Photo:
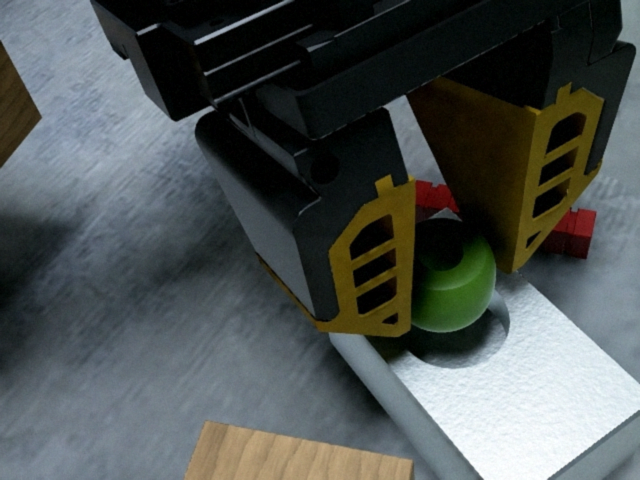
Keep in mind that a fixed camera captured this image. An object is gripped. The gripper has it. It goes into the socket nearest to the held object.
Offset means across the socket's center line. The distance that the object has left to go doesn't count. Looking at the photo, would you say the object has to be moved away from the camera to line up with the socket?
No
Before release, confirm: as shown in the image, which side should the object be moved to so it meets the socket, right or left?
Right
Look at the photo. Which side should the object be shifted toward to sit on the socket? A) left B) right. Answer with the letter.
B
